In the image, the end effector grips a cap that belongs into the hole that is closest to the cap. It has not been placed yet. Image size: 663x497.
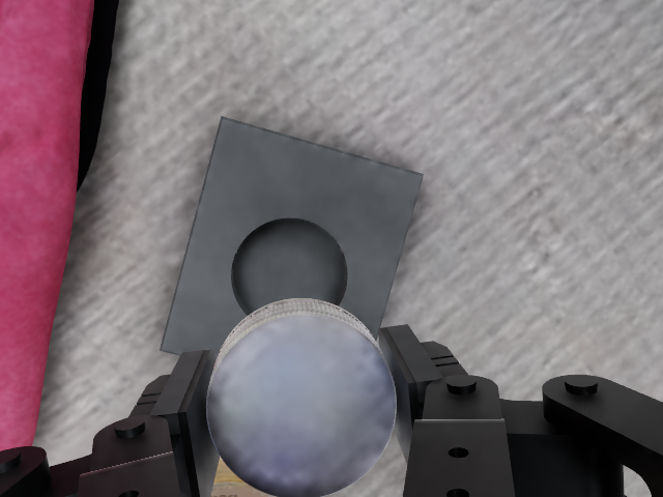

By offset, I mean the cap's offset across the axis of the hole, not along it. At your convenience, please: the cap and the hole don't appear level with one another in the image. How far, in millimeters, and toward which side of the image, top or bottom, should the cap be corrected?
Toward the top, 14.2 mm
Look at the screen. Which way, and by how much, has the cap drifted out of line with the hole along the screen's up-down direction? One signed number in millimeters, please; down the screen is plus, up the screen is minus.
+14.2 mm
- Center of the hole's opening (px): (289, 276)
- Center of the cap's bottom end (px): (300, 383)
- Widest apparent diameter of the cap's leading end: 174 px
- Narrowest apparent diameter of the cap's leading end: 168 px
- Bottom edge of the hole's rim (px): (290, 333)
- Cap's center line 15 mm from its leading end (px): (302, 404)
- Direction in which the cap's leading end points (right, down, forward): [-0.07, -0.07, 0.99]
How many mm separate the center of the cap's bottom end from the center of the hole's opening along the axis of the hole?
Can't tell exactly from nearly end-on: roughly 61 to 85 mm. A look from the side would settle it.
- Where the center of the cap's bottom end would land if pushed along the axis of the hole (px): (291, 316)
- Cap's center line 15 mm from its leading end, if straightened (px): (303, 405)
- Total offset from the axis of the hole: 14.2 mm
